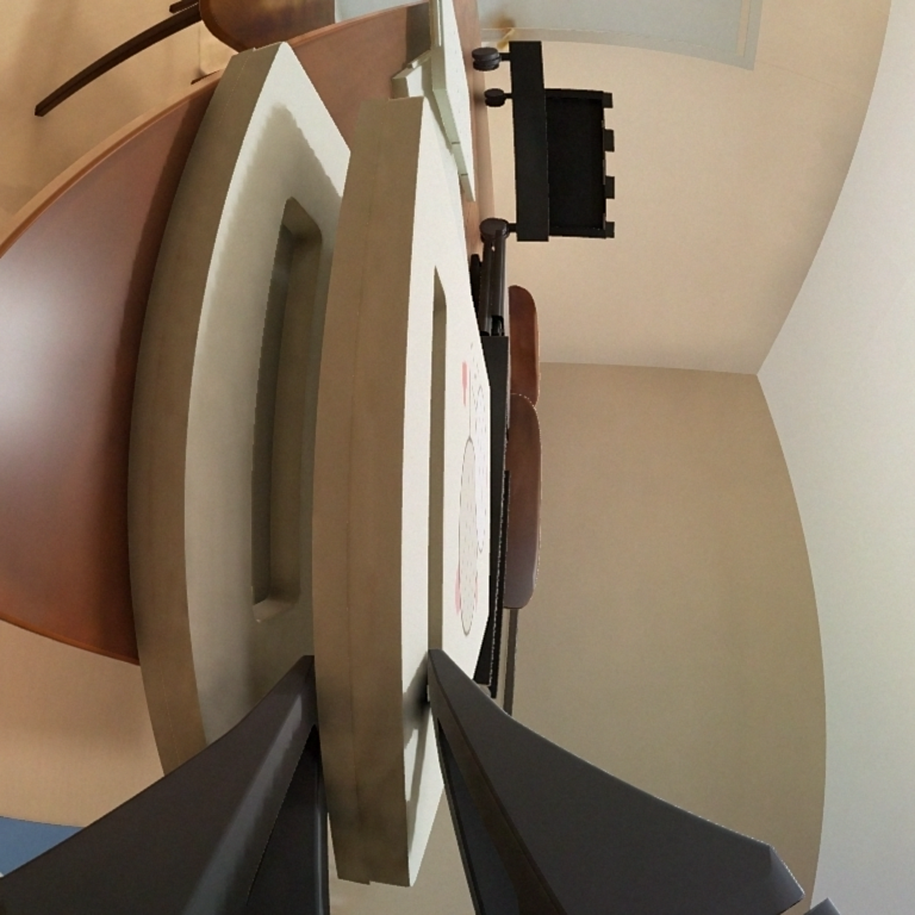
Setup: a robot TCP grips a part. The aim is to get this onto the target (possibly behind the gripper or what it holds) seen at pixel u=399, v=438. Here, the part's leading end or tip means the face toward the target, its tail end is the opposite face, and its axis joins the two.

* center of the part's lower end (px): [440, 495]
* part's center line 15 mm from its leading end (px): [472, 495]
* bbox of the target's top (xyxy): [225, 33, 451, 818]
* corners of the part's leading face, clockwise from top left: [361, 101], [469, 389], [467, 615], [337, 878]
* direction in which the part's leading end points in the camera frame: [-0.99, 0.00, 0.12]
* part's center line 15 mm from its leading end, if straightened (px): [472, 496]
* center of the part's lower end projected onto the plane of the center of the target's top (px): [402, 493]

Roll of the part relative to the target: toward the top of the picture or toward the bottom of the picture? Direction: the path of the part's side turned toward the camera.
up

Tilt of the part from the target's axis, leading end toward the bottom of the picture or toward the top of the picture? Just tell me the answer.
down

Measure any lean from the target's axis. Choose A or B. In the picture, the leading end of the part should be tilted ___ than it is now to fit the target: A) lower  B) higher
B

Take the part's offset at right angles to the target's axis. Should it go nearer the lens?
Yes

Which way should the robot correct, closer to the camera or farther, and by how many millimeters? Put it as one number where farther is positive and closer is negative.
-8.9 mm

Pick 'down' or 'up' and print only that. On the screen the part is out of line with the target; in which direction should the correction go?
up

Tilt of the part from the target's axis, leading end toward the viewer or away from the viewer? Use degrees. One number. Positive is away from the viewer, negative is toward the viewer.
-1

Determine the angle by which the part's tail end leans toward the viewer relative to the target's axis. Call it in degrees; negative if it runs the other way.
-1
